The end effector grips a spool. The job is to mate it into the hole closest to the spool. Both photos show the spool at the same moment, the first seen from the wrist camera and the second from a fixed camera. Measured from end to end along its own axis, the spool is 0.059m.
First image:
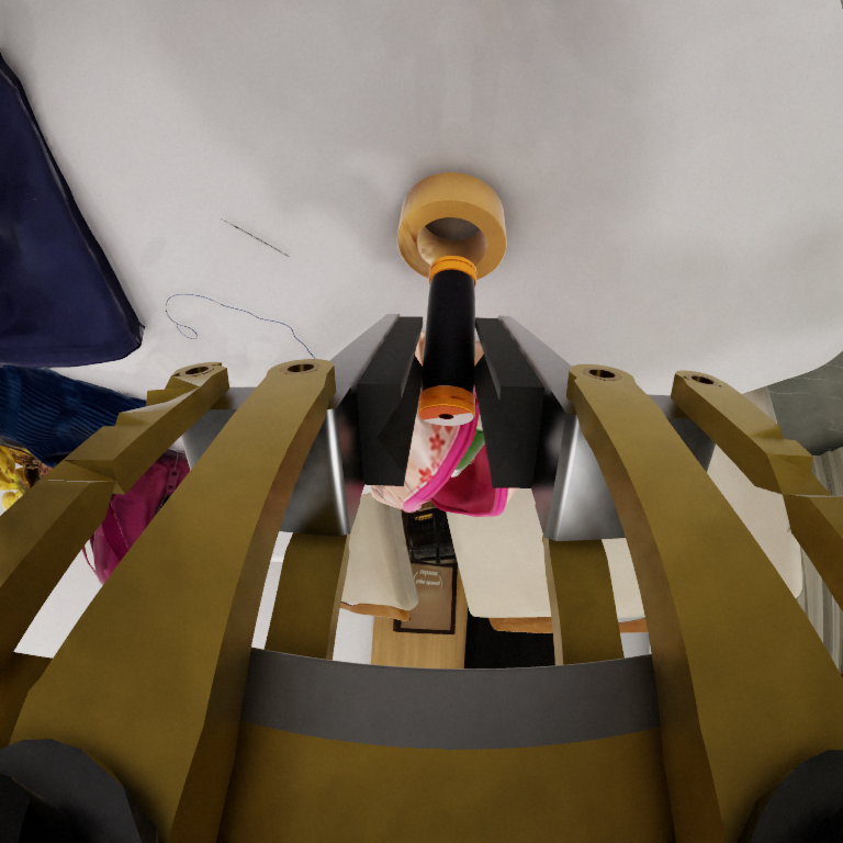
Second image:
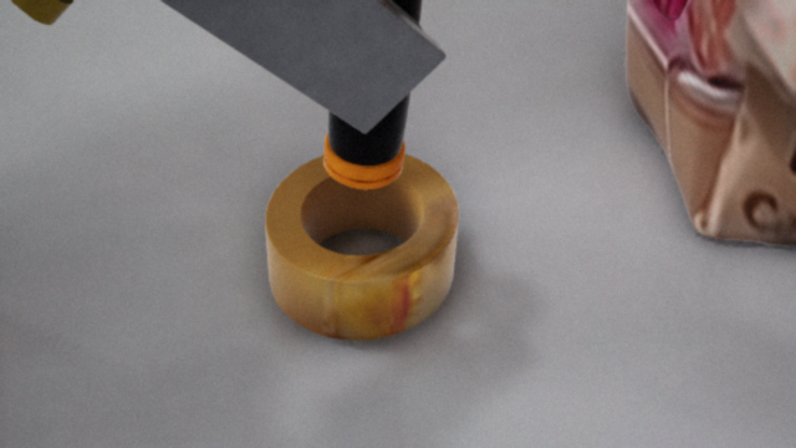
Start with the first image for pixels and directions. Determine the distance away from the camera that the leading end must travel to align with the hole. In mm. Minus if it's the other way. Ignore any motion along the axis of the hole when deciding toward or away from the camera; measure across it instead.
-0.5
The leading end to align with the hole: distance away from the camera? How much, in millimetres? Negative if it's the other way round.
-0.5
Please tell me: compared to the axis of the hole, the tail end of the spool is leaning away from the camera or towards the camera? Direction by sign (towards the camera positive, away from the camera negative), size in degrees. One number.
-5
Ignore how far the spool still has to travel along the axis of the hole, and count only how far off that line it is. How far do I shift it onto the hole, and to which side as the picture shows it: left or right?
0.6 mm to the left
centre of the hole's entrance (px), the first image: (452, 245)
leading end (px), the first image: (452, 270)
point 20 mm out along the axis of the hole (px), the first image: (450, 280)
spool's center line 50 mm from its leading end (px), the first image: (447, 391)
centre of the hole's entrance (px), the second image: (362, 211)
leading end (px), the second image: (363, 163)
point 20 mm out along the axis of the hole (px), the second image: (361, 145)
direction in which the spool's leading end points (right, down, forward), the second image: [-0.10, 0.71, 0.70]
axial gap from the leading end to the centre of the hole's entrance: 14.1 mm
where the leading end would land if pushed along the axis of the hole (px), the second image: (363, 208)
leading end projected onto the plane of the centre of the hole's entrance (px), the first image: (453, 246)
